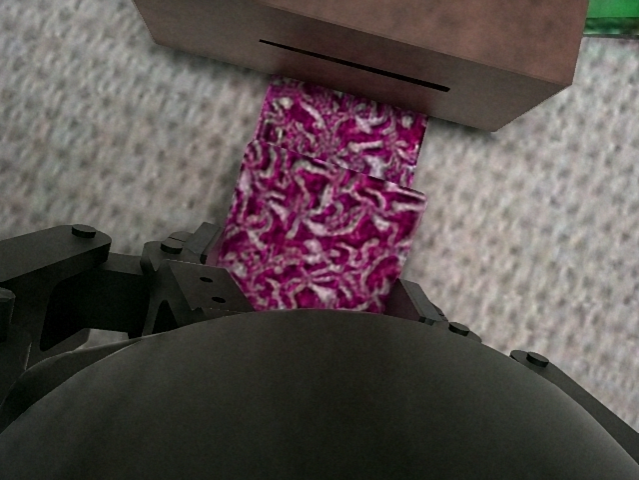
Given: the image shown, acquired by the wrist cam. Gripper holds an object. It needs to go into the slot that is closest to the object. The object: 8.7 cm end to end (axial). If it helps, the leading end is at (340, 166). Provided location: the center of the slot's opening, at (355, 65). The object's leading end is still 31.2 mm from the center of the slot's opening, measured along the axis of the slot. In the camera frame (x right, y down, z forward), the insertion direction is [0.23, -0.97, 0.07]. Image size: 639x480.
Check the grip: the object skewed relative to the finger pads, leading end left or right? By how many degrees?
0 degrees
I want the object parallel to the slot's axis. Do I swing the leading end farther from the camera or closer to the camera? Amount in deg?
17 degrees farther
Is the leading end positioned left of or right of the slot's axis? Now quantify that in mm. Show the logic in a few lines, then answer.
Leading end at (340, 166), slot at (355, 65)
Gap along the axis ≈ 31.2 mm
Pushed straight in, it lands at (364, 67)
Its miss has a component of 9.3 px right
Scale that way ≈ 3.31 px/mm
Offset = 9.3 / 3.31 = 2.8 mm
Answer: 2.8 mm right
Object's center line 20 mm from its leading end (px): (320, 229)
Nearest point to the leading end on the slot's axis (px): (331, 164)
